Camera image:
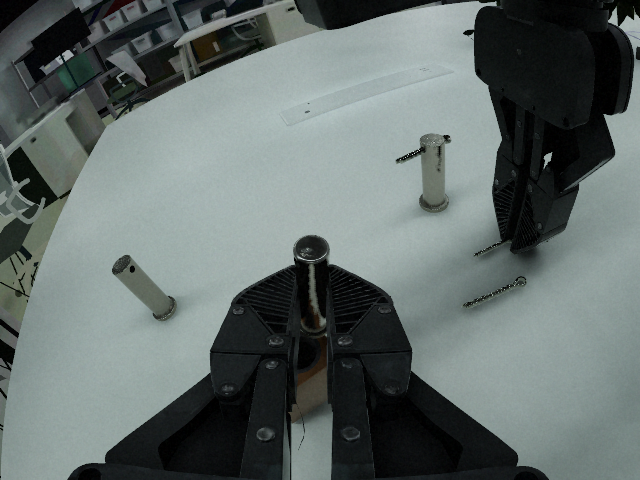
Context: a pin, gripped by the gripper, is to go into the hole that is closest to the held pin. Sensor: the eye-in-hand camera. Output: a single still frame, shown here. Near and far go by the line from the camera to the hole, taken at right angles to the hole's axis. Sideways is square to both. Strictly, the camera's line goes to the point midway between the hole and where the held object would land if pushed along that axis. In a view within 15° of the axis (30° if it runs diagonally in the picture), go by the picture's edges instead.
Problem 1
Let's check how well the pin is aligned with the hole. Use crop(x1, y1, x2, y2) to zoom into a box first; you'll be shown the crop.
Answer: crop(200, 210, 380, 390)
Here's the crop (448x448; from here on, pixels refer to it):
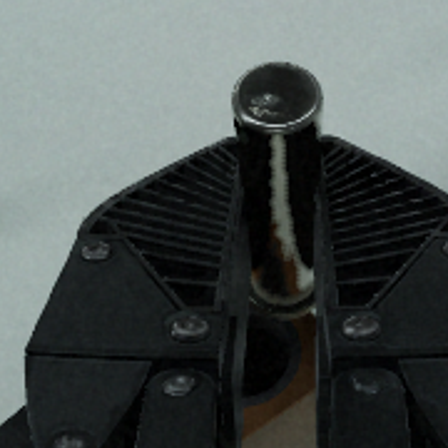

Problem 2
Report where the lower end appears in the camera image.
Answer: (284, 282)

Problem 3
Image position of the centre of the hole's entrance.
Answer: (246, 355)

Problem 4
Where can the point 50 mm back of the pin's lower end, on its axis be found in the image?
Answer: (279, 146)

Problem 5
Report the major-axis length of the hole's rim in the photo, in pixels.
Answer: 91 px

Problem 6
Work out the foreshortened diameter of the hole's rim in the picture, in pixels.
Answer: 79 px

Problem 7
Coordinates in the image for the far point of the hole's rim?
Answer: (226, 322)

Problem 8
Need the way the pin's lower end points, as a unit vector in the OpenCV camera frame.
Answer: [0.00, 0.65, 0.76]

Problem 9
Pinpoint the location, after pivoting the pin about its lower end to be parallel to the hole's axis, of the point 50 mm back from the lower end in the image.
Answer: (207, 140)

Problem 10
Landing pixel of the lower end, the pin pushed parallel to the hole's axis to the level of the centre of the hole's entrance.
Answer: (291, 296)

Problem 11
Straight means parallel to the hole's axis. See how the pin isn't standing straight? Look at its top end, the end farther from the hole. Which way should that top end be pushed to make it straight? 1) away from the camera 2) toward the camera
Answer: 1

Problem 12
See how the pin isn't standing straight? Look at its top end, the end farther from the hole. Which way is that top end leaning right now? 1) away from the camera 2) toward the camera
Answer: 2

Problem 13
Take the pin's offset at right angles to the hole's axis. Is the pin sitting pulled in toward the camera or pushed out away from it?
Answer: Pushed out away from the camera, 6.5 mm.

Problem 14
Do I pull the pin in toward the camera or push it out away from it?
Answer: Pull it in toward the camera, 6.5 mm.

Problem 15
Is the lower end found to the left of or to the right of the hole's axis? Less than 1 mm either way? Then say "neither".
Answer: Right

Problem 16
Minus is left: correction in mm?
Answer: -15.1 mm

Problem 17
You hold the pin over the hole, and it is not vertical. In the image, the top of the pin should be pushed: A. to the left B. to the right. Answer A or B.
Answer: A

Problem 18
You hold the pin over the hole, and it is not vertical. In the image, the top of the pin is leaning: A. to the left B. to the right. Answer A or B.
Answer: B
